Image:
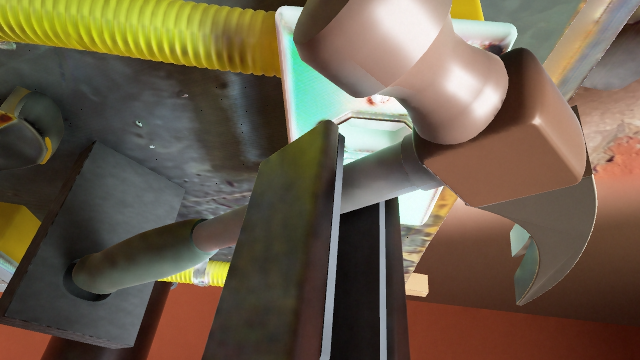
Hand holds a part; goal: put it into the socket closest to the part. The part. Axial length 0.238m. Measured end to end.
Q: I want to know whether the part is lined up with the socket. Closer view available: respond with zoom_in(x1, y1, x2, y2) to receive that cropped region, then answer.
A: zoom_in(0, 130, 200, 330)
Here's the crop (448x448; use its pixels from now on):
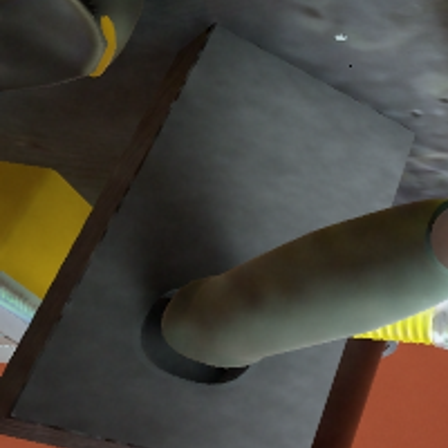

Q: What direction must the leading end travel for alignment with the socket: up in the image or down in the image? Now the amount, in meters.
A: down, 0.0015 m

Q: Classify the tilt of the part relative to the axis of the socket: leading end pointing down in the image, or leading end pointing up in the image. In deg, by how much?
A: up, 1°

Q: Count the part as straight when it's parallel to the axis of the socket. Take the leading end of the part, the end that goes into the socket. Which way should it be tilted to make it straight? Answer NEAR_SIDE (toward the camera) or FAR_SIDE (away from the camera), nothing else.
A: NEAR_SIDE
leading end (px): (216, 324)
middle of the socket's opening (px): (203, 335)
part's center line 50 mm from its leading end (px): (291, 299)
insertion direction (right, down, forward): [-0.77, 0.30, 0.57]
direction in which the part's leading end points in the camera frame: [-0.70, 0.27, 0.66]
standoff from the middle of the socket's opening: 0.0089 m
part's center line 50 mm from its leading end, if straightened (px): (317, 288)
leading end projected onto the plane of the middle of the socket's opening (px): (201, 329)
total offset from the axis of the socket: 0.0015 m
